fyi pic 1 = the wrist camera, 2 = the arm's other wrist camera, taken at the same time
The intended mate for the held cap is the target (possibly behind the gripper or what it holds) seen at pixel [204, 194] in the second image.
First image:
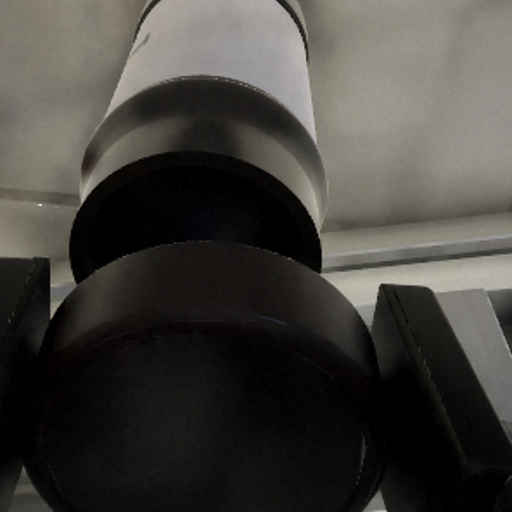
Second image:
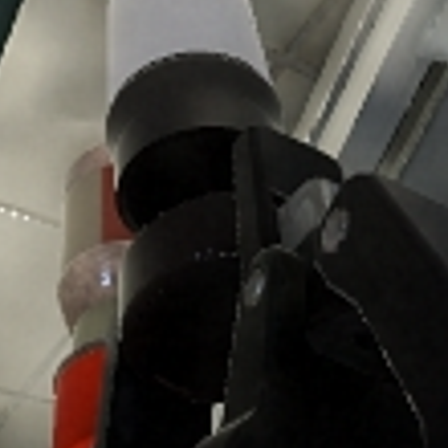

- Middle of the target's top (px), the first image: (195, 264)
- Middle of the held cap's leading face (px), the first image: (208, 379)
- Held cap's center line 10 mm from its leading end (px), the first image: (205, 435)
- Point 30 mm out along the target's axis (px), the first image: (180, 402)
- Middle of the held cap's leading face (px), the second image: (232, 272)
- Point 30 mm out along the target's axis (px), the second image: (220, 307)
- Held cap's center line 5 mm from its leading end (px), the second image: (236, 293)
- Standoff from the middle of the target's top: 23.7 mm
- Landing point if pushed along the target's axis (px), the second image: (218, 186)
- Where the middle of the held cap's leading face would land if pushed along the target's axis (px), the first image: (216, 274)
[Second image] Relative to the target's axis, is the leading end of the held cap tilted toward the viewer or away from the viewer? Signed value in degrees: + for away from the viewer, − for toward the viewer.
1
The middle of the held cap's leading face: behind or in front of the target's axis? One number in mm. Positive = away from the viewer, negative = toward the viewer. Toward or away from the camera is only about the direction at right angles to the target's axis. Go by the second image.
-1.8
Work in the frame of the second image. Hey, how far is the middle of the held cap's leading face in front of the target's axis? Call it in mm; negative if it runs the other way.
1.8
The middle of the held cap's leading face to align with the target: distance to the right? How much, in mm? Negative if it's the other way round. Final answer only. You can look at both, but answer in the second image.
-3.4
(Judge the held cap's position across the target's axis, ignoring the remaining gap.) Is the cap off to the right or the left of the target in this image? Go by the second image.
The right
